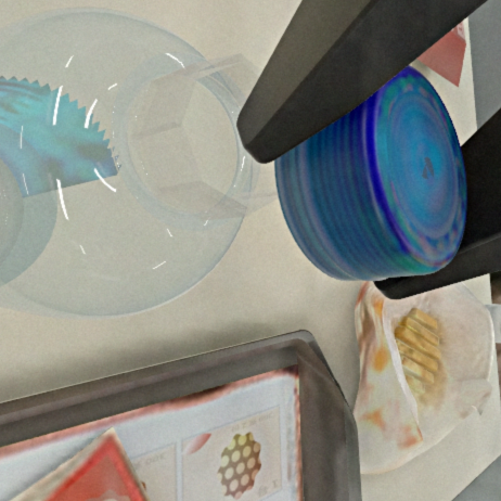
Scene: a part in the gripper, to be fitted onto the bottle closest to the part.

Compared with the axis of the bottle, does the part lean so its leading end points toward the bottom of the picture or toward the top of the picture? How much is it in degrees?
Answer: 2 degrees down
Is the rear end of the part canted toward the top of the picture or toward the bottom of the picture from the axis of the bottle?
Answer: up
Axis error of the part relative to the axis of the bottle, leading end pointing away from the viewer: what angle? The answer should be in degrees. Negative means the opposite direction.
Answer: -2
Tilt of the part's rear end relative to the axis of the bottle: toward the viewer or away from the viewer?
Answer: away
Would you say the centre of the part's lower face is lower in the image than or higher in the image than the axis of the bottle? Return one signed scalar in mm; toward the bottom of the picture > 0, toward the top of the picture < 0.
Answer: 11.0
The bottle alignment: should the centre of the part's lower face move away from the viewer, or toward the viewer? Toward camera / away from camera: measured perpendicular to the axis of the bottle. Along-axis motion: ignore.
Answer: toward
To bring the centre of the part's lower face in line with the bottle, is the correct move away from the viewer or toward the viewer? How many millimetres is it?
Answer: 7.9 mm toward
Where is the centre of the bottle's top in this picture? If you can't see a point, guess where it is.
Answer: (243,133)
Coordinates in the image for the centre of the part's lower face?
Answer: (340,181)
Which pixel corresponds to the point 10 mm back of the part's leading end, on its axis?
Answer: (392,170)
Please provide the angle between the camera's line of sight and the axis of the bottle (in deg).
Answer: 44
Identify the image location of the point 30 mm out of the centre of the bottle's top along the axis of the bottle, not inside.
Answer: (400,92)
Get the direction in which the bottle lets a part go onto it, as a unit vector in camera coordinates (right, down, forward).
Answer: [-0.75, 0.12, 0.65]
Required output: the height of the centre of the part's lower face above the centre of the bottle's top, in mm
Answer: 11.8
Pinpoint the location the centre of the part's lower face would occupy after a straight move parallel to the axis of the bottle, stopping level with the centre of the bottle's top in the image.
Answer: (287,189)
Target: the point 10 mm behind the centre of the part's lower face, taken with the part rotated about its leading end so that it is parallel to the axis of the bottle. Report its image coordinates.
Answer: (392,174)
